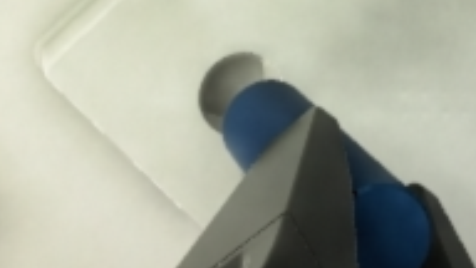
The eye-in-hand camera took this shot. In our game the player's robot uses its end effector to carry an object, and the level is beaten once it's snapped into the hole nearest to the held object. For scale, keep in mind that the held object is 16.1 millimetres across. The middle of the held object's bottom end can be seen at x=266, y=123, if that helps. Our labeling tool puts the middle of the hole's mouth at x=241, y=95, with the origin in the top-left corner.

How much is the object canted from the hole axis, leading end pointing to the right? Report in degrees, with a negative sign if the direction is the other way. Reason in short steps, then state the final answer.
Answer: Leading end at x=266, y=123
30 mm back along its center line: x=325, y=188
If it were straight, that would be at x=321, y=186
The difference has a component of 4.0 px to the right
At about 6.52 px/mm, that's 4.0 / 6.52 = 0.6 mm
Its back end leans asin(0.6 / 30) = 1° that way, so its leading end points to the left
Final answer: -1
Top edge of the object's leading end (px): x=265, y=78
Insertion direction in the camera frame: [-0.31, -0.12, 0.94]
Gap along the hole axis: 22.5 mm
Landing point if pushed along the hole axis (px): x=234, y=88
